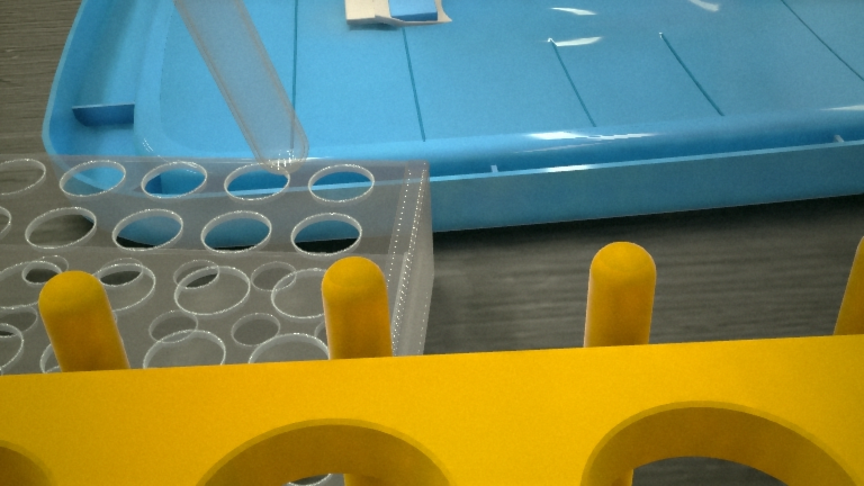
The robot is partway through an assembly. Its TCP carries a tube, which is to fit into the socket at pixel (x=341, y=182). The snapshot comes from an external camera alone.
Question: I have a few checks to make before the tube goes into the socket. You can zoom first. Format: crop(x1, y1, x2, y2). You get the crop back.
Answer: crop(140, 0, 420, 280)
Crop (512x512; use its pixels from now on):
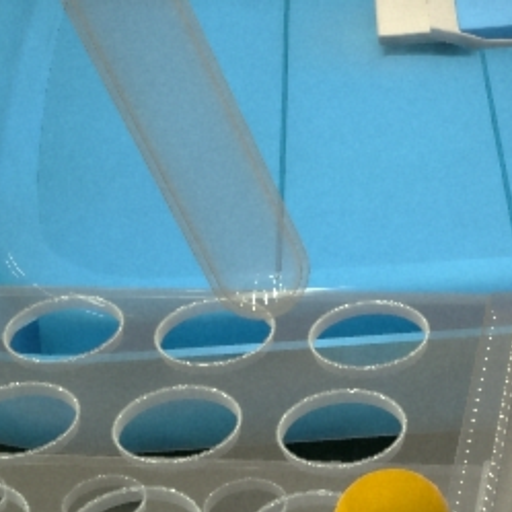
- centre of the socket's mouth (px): [368, 332]
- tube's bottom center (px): [278, 308]
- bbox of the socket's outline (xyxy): [311, 302, 424, 365]
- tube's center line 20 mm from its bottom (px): [207, 166]
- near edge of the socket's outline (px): [374, 365]
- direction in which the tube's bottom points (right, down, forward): [0.31, 0.74, 0.60]
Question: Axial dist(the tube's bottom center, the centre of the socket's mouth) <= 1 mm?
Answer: no
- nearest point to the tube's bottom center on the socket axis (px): [364, 291]
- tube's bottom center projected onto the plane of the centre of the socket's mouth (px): [284, 350]
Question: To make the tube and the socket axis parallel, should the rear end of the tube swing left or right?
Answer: right
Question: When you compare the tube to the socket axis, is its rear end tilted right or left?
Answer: left
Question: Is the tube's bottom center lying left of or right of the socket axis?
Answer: left
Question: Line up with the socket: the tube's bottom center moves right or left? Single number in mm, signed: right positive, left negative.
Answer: 10.2
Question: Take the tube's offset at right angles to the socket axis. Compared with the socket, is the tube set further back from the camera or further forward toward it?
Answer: Further forward
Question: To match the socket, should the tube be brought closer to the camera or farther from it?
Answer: Farther
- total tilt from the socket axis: 16°
